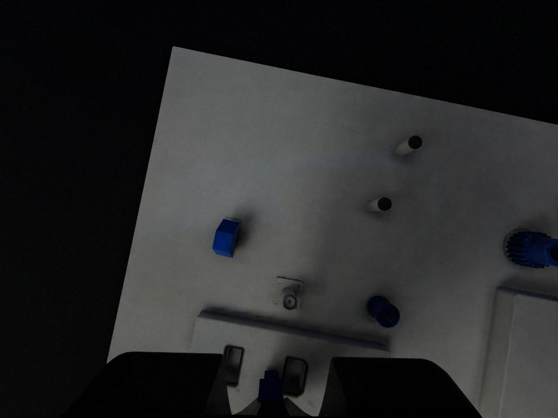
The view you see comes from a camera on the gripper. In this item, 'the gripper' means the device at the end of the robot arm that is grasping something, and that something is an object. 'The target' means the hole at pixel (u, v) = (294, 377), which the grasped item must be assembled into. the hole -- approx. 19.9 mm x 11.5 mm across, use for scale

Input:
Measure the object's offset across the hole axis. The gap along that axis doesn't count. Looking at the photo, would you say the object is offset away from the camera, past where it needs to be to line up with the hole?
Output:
Yes

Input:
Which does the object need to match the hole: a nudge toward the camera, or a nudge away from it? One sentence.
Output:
It needs a nudge toward the camera.

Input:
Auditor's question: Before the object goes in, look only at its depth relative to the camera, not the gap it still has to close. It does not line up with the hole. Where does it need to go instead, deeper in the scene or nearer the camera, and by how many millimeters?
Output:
Nearer the camera, 2.0 mm

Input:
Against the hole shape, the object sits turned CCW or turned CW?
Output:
CCW

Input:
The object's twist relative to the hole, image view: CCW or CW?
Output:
CCW

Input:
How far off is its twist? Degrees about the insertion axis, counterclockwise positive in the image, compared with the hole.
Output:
+14

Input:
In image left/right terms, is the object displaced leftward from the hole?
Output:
Yes
